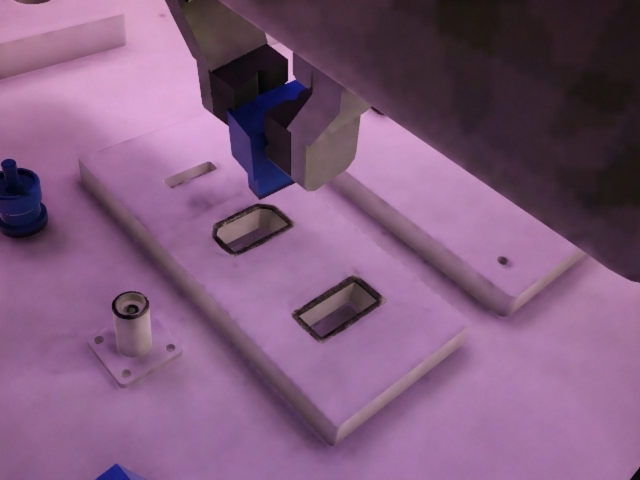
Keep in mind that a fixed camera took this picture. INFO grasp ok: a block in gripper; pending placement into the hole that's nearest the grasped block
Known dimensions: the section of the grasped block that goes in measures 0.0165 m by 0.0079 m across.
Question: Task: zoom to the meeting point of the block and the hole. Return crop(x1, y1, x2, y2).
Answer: crop(190, 80, 400, 290)
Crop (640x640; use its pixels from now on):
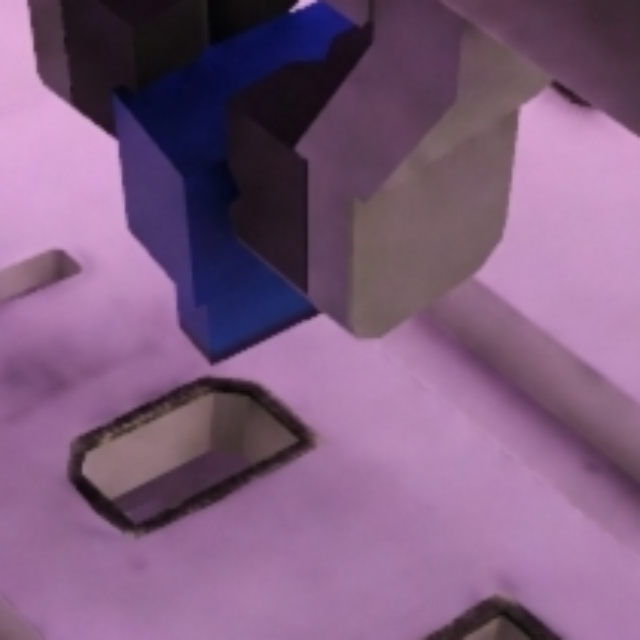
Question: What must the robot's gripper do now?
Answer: Swing the block's tail end 6 degrees right and 8 degrees away from the camera, pivoting on its lower end. Twist it 7 degrees counterclockwise, as seen from its tail end. Shift the block 6 mm left and 6 mm towards the camera. Then guide it straight in.
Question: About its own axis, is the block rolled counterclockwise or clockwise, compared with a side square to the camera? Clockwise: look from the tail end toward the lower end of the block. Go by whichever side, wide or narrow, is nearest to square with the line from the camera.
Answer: Counterclockwise
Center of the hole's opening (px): [186, 447]
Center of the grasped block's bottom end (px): [266, 303]
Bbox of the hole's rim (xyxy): [80, 387, 298, 520]
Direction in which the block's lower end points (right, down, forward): [-0.02, 0.61, 0.79]
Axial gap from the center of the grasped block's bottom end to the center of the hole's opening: 13 mm
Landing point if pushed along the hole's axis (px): [255, 409]
